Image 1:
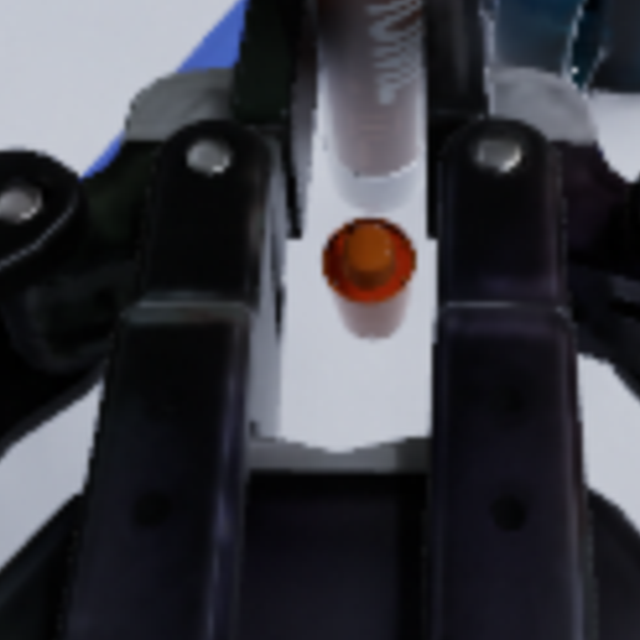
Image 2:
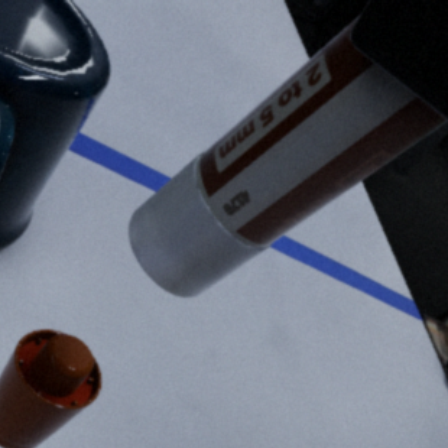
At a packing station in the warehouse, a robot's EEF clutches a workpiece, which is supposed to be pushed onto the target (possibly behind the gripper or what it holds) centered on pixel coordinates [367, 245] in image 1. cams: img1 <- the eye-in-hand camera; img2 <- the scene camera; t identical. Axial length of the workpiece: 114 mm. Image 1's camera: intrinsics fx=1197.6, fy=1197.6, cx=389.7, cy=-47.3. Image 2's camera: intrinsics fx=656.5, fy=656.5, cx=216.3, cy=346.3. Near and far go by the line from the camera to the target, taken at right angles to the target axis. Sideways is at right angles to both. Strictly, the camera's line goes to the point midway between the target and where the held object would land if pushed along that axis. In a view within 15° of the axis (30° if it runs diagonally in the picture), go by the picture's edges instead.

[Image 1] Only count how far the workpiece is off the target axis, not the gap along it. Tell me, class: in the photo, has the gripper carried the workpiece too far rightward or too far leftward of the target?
It has carried it too far rightward.
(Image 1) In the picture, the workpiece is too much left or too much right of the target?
Too much right
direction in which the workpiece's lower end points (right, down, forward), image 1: [0.01, 0.52, 0.86]
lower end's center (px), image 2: (169, 252)
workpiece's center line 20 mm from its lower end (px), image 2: (253, 186)
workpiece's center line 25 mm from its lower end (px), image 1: (374, 105)
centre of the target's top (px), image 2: (72, 352)
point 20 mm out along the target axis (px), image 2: (124, 290)
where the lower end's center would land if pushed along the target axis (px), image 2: (85, 351)
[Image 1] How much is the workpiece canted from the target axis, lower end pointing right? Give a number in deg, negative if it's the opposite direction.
0
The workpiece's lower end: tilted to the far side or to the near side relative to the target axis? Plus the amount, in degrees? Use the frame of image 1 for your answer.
far side, 10 deg
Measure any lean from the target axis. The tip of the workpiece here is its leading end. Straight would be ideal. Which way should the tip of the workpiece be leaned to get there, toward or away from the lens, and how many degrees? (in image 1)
Toward the lens, 10°
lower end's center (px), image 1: (377, 164)
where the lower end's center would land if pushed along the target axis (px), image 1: (383, 246)
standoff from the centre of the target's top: 31 mm
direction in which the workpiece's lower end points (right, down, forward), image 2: [-0.68, 0.41, 0.61]
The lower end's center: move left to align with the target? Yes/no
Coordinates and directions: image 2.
yes
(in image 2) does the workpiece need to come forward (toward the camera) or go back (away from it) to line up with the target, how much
forward, 2 mm
